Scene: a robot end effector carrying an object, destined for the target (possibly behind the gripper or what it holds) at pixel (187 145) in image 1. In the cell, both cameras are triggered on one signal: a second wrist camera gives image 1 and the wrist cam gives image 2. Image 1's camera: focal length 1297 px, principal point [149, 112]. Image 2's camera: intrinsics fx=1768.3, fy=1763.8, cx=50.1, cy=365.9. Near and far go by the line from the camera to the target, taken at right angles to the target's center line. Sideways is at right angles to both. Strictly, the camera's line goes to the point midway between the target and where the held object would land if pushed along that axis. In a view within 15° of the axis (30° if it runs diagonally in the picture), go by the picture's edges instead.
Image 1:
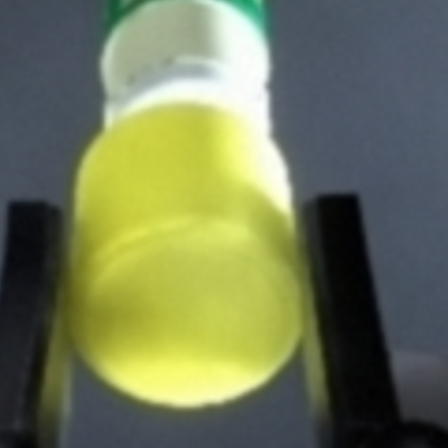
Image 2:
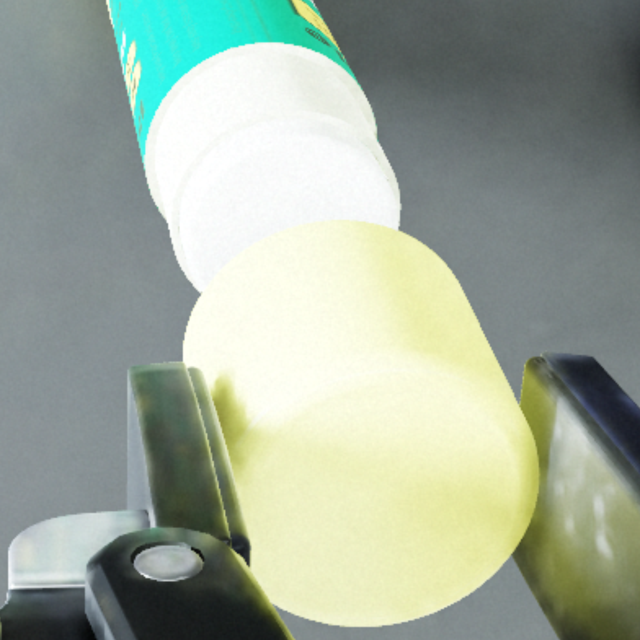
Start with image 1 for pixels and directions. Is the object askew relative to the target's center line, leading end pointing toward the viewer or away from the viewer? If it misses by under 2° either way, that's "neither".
neither

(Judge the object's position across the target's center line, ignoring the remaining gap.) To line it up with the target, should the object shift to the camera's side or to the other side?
the other side

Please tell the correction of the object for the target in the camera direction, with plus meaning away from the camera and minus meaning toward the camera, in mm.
+4.4 mm

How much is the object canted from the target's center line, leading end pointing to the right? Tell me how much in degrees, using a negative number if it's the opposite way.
-1
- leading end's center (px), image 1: [182, 192]
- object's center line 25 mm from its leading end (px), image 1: [185, 300]
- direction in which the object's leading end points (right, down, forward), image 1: [0.00, -0.51, 0.86]
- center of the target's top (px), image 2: [292, 236]
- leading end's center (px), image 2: [326, 350]
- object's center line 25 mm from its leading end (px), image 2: [370, 479]
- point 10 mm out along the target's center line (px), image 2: [306, 274]
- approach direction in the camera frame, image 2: [-0.04, -0.48, 0.87]
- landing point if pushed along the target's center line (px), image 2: [297, 271]
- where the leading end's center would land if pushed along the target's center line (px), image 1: [180, 122]

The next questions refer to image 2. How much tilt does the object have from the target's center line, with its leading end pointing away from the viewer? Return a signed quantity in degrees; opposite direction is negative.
-1
